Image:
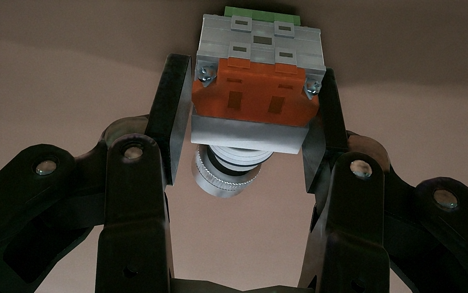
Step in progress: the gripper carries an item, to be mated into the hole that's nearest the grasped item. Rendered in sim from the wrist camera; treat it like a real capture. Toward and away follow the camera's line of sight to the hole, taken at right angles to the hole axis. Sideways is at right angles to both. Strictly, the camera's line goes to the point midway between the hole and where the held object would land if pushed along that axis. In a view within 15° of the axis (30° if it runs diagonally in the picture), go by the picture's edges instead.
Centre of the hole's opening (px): (231, 153)
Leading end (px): (238, 149)
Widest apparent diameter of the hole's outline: 51 px
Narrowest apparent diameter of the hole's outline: 40 px
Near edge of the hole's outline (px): (219, 171)
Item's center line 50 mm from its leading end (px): (259, 53)
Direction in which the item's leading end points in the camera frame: [-0.11, 0.57, 0.81]
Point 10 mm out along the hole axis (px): (239, 140)
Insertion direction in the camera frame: [-0.34, 0.54, 0.77]
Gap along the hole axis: 4.4 mm
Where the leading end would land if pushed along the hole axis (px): (235, 155)
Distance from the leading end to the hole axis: 1.8 mm
